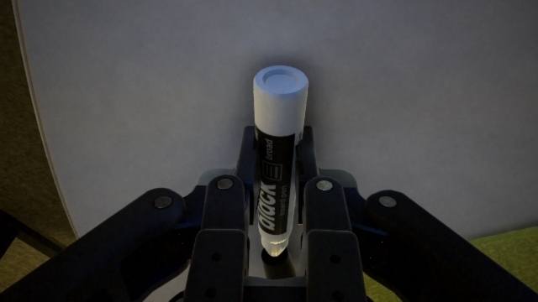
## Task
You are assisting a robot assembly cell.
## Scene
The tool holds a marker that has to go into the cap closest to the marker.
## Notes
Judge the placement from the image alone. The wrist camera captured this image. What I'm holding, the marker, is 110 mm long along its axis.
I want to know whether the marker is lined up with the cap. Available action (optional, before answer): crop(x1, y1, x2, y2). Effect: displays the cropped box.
crop(220, 180, 320, 280)
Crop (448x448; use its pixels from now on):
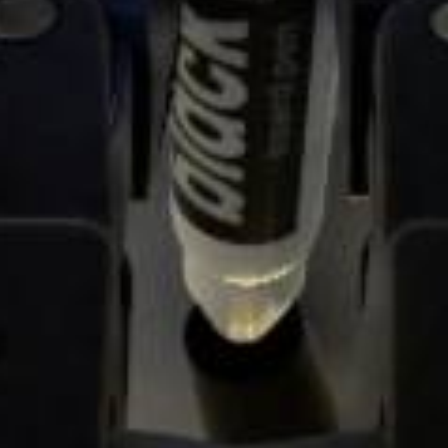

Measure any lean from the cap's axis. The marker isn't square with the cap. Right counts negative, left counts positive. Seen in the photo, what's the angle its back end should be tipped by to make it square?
10°

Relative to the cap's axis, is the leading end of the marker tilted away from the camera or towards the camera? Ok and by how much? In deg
away, 5°

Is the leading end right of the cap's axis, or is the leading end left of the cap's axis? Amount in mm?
right, 0.6 mm

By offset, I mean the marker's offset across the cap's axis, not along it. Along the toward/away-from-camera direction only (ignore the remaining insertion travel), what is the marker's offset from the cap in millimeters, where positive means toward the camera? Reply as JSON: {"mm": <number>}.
{"mm": -1.4}

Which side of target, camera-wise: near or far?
Far.

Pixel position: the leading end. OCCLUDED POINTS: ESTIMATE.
x=242, y=311

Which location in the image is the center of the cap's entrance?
x=243, y=330

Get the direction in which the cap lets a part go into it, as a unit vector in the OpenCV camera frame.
[0.18, 0.74, 0.65]

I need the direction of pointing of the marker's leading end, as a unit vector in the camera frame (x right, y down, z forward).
[-0.01, 0.72, 0.70]

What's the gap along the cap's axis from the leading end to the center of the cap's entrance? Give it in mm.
1.6 mm

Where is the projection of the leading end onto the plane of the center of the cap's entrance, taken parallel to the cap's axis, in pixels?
x=245, y=319

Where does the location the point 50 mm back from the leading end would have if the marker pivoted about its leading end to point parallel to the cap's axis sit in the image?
x=161, y=42

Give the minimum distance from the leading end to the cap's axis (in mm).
1.5 mm
